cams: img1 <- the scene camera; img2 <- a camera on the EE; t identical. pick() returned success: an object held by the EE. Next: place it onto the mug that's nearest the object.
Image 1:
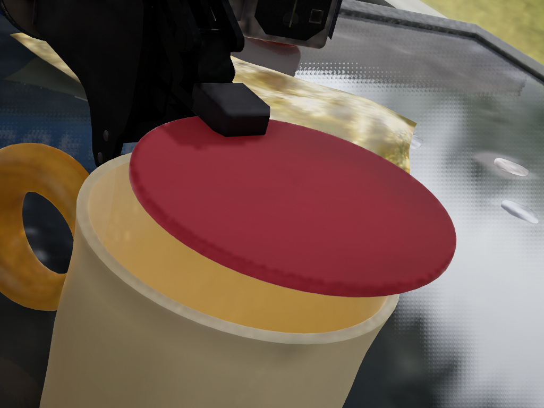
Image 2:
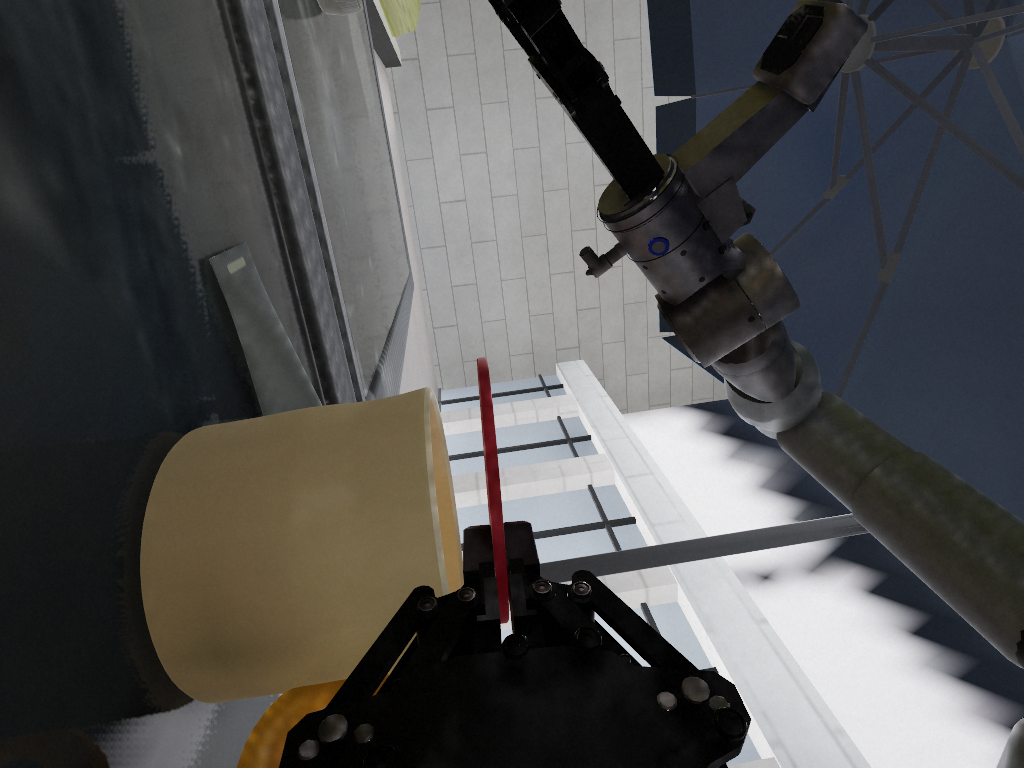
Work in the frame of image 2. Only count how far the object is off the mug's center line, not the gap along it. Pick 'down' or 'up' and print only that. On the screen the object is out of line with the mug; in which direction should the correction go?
down
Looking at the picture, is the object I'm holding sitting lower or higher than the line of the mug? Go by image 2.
higher
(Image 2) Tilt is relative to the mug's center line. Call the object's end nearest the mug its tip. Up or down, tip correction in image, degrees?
Down 3°
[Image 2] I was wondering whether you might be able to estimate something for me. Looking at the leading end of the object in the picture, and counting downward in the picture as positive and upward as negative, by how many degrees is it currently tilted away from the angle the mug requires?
-3°
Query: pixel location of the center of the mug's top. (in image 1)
(245, 228)
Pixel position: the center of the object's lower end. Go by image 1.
(293, 197)
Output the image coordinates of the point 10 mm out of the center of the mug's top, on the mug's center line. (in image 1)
(256, 197)
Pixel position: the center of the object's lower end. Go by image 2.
(487, 485)
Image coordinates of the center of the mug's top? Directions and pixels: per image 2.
(450, 520)
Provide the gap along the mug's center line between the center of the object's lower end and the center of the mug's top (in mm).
14 mm
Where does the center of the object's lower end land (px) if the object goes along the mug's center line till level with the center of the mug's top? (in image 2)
(447, 491)
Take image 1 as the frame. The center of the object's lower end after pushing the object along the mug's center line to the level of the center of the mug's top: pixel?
(278, 239)
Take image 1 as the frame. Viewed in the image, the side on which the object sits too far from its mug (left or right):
Right
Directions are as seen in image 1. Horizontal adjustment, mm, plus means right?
-10 mm
